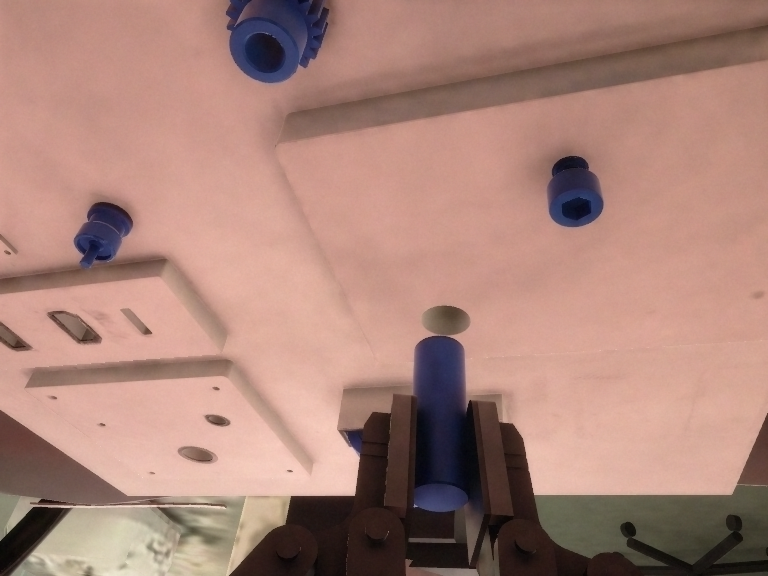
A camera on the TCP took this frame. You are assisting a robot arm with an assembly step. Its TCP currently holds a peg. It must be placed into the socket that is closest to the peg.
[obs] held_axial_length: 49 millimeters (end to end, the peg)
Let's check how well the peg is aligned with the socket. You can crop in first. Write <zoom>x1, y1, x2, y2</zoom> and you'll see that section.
<zoom>300, 206, 670, 576</zoom>
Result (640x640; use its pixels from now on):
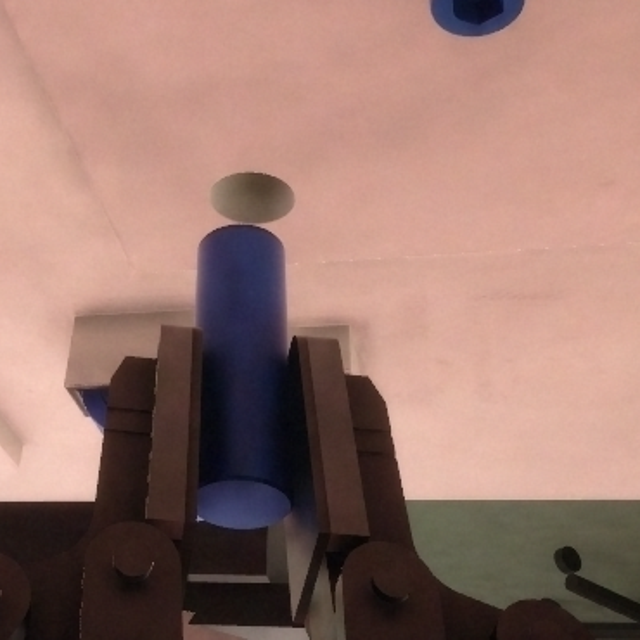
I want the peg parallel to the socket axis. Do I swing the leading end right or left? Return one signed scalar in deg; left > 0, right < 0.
-2
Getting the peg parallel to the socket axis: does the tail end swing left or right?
Left
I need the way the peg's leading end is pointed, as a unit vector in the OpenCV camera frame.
[0.07, -0.69, 0.72]
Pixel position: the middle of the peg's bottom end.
(241, 251)
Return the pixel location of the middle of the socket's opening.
(251, 199)
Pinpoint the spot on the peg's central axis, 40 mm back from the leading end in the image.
(240, 448)
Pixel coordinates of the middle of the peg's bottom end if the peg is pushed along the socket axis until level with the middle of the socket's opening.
(244, 174)
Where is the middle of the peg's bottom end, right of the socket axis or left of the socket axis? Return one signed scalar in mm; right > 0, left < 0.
-1.6
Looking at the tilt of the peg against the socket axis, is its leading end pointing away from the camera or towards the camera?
Away
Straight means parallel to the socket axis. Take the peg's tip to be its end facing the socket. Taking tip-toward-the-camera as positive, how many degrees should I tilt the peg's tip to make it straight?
6 degrees
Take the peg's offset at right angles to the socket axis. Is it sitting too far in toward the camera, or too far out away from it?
Too far in toward the camera
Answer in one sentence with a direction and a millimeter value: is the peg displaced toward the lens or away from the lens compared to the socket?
It is displaced 8.0 mm toward the lens.
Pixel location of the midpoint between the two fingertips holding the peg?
(242, 402)
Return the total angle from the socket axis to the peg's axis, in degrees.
7°
